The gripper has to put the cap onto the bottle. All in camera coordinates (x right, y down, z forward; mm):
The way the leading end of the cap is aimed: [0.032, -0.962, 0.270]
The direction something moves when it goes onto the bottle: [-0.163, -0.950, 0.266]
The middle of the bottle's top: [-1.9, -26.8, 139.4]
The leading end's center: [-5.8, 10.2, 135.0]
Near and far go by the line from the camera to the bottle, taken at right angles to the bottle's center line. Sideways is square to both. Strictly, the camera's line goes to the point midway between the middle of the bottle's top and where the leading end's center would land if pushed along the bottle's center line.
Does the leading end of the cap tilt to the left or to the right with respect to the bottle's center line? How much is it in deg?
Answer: 11° right
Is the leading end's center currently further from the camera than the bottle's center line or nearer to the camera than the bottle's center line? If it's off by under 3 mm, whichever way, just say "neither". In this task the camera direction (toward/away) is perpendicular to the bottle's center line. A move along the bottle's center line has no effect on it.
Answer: Further
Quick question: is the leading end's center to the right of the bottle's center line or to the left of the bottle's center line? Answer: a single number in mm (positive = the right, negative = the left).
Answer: -10.0
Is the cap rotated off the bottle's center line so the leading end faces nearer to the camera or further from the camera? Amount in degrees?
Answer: 0°
